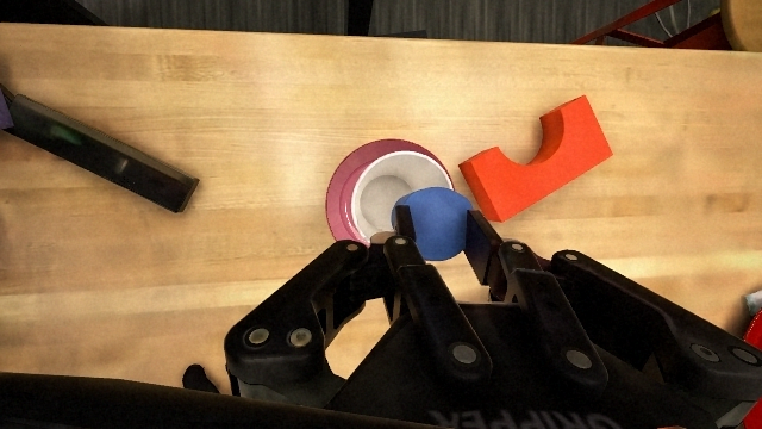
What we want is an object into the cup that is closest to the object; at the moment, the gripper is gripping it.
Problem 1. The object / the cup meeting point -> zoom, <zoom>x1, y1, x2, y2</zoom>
<zoom>320, 110, 530, 320</zoom>
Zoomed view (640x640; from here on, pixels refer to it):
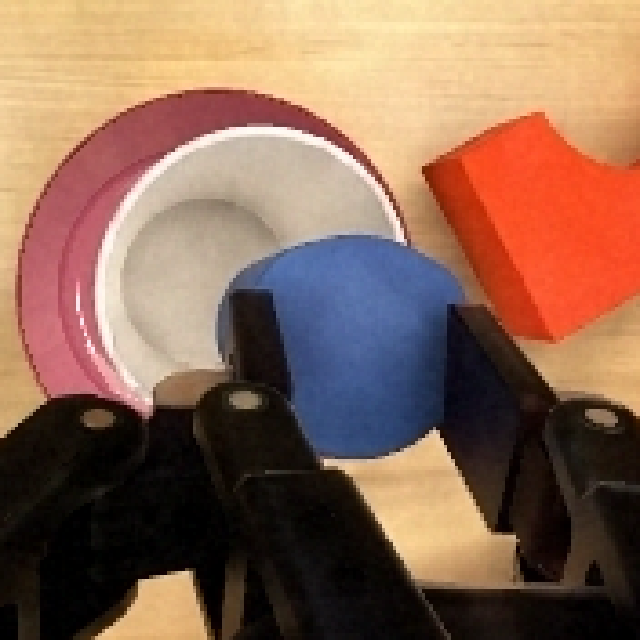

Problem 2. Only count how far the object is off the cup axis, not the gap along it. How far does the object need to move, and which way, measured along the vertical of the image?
11.3 mm toward the top

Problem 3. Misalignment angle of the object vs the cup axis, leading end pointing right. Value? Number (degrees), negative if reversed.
5

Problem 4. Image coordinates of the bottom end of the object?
[296, 329]

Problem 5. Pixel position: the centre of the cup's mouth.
[255, 283]

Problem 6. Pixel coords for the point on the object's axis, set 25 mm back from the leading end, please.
[314, 333]

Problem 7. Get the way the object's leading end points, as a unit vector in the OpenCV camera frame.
[-0.04, -0.03, 1.00]

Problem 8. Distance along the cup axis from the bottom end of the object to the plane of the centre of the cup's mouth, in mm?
Unclear from nearly end-on: about 0 to 24 mm. A side view would settle it.

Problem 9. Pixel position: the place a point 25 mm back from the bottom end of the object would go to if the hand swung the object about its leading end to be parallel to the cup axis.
[324, 335]

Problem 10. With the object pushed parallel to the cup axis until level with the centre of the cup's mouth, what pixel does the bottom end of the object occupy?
[292, 328]
